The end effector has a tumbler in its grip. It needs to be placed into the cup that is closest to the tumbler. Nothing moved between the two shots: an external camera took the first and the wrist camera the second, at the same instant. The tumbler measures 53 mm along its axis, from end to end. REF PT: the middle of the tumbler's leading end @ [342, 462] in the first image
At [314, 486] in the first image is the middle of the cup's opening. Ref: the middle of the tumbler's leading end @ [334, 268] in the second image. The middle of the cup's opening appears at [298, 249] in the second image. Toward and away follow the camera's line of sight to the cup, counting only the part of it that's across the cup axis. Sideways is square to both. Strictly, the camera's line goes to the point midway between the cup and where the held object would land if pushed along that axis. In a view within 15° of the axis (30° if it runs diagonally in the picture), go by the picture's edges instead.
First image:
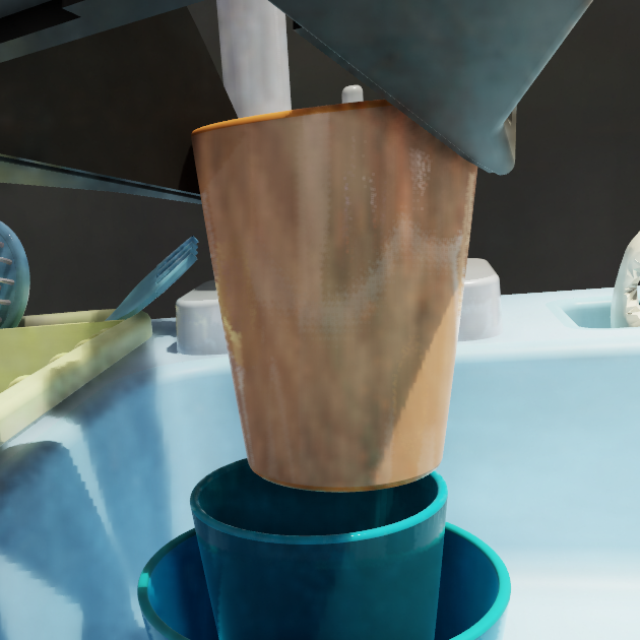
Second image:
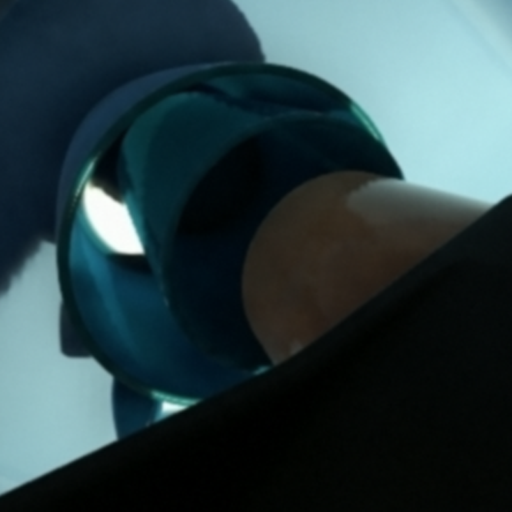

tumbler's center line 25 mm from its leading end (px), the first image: [337, 307]
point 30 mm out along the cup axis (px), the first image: [303, 303]
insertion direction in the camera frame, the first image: [0.12, 0.95, 0.28]
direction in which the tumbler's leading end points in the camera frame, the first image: [0.10, 0.96, 0.26]
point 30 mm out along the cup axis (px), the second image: [404, 334]
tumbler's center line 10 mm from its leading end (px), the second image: [369, 292]
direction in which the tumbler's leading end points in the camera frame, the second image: [-0.50, -0.26, 0.83]
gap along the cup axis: 3.9 mm
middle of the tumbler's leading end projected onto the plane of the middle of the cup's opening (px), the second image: [323, 259]
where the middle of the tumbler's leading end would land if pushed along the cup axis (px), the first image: [343, 484]
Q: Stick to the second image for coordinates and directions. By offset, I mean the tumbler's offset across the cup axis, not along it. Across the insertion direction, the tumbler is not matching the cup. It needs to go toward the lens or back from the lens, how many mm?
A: Toward the lens, 4.6 mm.
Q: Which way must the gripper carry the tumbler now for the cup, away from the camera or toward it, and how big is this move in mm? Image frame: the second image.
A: Toward the camera, 4.6 mm.
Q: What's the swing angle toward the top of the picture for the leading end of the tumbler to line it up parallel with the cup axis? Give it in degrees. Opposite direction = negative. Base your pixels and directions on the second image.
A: 1
